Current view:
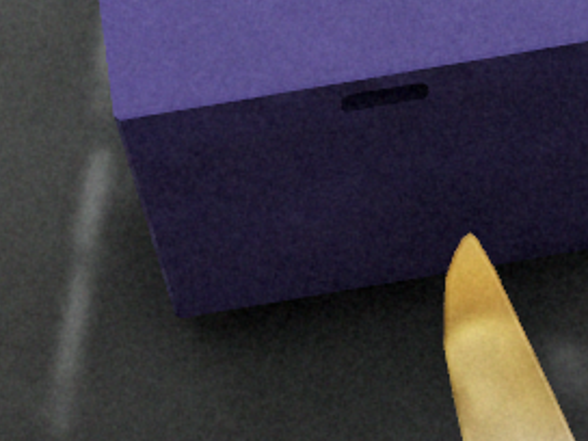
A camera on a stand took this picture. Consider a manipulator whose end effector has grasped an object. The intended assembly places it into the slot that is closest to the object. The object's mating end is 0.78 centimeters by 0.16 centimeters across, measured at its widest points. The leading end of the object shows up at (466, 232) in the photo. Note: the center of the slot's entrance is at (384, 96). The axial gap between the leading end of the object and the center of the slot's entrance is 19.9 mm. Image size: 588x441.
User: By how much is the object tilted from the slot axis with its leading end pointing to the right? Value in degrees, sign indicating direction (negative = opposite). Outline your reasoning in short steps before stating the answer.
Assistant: Leading end at (466, 232)
20 mm back along its center line: (500, 402)
If it were straight, that would be at (496, 402)
The difference has a component of 3.1 px to the right
At about 9.74 px/mm, that's 3.1 / 9.74 = 0.3 mm
Its rear end leans asin(0.3 / 20) = 1° that way, so its leading end points to the left
Answer: -1

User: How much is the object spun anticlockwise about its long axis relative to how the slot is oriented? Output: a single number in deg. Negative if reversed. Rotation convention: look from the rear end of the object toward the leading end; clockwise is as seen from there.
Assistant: -3

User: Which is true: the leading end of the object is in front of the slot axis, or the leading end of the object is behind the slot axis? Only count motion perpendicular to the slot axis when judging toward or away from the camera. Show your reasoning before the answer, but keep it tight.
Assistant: Leading end at (466, 232), slot at (384, 96)
Gap along the axis ≈ 19.9 mm
Pushed straight in, it lands at (437, 71)
Its miss has a component of 15.6 px toward the viewer
Scale that way ≈ 4.61 px/mm
Offset = 15.6 / 4.61 = 3.4 mm
Answer: In front
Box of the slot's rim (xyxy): [340, 83, 429, 111]
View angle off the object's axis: 63 degrees
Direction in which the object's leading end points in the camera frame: [-0.17, -0.87, 0.46]
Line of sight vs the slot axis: 60 degrees
